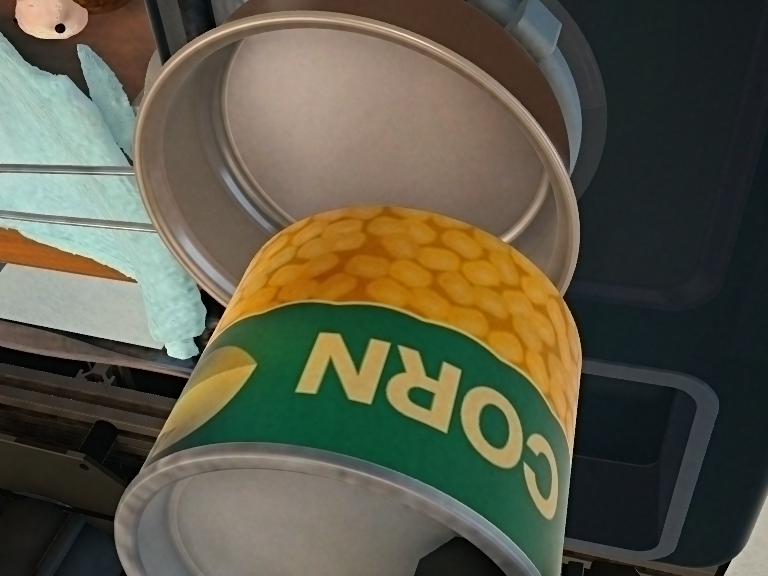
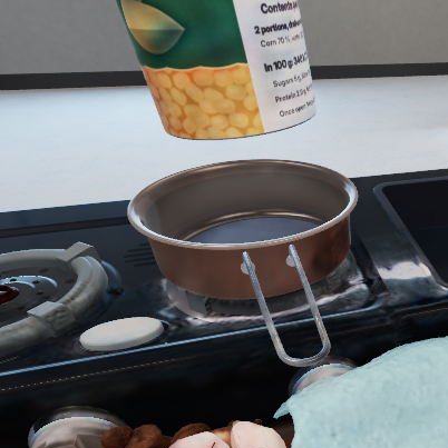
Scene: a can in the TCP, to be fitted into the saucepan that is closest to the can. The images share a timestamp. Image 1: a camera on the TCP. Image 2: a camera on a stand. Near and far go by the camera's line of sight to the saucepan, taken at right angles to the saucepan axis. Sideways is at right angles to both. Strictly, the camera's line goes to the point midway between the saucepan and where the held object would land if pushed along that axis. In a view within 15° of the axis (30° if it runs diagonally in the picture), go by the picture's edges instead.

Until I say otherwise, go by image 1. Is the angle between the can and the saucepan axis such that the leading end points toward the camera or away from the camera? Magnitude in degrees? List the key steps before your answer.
If it were straight, the can would be seen about 51° from end-on
It's seen about 46° from end-on
Its tail end leans 51 - 46 = 5° toward the camera, so its leading end points away from the camera
Answer: away, 5°
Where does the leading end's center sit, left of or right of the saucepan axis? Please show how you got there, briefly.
Leading end at (405, 344), saucepan at (348, 222)
Gap along the axis ≈ 28.2 mm
Pushed straight in, it lands at (437, 246)
Its miss has a component of 91.5 px right
Scale that way ≈ 4.71 px/mm
Offset = 91.5 / 4.71 = 19.4 mm
Answer: right
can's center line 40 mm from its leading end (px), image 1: (352, 518)
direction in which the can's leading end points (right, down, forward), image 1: [0.23, -0.65, 0.73]
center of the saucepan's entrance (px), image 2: (250, 195)
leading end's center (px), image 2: (243, 118)
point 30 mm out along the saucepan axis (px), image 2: (236, 126)
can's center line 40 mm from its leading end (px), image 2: (215, 12)
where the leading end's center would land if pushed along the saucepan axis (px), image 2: (255, 179)
